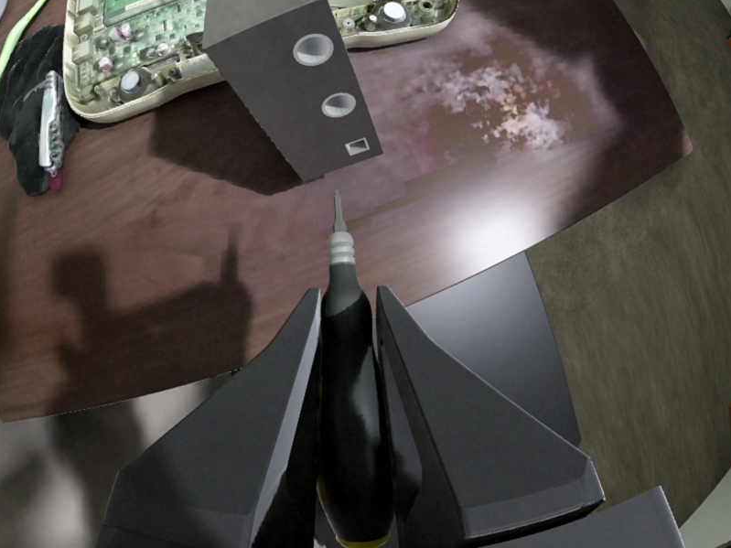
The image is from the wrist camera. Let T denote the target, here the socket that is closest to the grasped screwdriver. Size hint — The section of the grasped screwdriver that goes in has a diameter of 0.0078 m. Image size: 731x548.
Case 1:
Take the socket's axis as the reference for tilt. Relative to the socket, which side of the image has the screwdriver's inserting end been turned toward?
Right
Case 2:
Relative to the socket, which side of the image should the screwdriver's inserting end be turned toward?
Left
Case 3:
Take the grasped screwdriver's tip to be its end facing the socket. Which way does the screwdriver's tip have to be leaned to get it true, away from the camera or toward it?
Away
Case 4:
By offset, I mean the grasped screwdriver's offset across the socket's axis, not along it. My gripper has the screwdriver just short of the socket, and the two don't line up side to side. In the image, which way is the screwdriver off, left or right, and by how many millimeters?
Left, 8.1 mm
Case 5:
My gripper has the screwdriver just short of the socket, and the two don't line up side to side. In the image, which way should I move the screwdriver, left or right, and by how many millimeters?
Right, 8.1 mm
